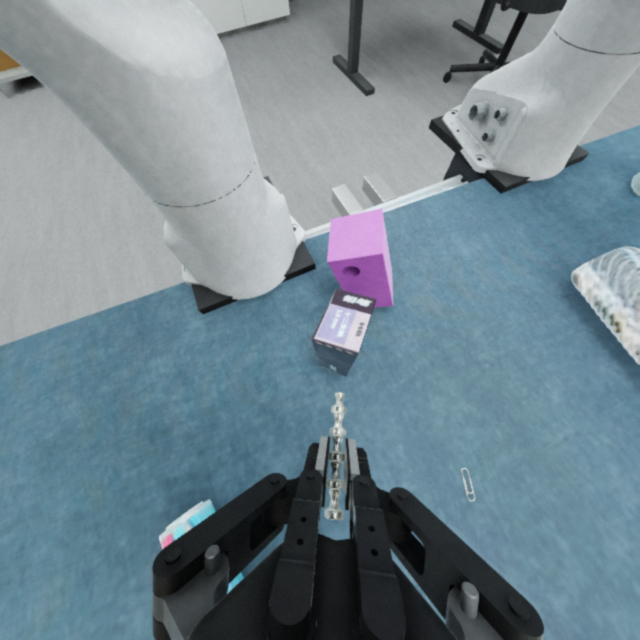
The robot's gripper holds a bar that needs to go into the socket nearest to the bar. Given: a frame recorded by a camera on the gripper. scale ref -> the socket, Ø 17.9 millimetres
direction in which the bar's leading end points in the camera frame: [0.09, -0.85, 0.52]
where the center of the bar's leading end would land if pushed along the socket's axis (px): [346, 268]
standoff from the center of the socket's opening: 118 mm
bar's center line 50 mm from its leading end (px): [336, 464]
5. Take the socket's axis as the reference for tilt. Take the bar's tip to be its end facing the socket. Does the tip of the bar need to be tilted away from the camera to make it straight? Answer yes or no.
no
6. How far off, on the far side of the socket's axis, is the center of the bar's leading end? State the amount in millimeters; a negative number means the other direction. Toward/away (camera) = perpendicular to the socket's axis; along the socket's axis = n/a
-5
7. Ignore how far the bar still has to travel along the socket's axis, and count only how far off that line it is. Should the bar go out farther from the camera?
Yes
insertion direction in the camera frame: [0.08, -0.92, 0.38]
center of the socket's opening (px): [351, 271]
